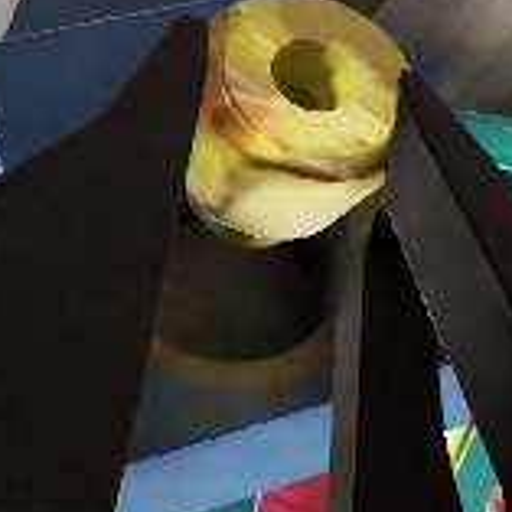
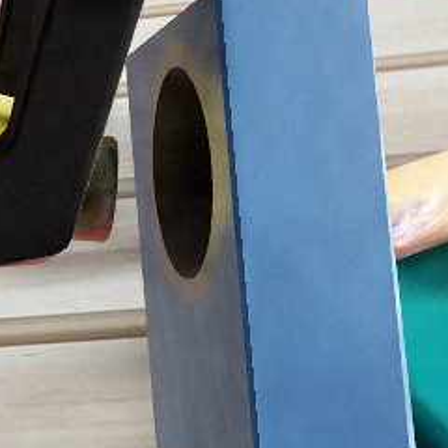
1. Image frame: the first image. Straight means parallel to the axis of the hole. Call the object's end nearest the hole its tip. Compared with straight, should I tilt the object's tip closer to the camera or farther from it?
Closer to the camera.
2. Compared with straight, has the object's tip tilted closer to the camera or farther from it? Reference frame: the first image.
Farther from the camera.
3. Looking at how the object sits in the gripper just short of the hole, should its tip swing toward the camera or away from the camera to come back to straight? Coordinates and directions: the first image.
Its tip should swing 3° toward the camera.
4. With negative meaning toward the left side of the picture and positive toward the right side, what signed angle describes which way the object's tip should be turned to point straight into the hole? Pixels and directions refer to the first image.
+9°
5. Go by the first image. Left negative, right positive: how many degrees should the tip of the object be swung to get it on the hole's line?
9°
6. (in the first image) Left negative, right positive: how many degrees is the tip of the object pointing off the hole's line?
-9°
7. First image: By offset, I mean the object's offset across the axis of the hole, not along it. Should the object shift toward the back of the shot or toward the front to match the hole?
Toward the front
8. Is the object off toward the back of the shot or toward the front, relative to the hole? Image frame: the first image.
Toward the back
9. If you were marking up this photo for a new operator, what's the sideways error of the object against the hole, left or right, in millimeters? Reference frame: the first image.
Right, 1 mm
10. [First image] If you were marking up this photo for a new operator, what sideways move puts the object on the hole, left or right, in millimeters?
Left, 1 mm
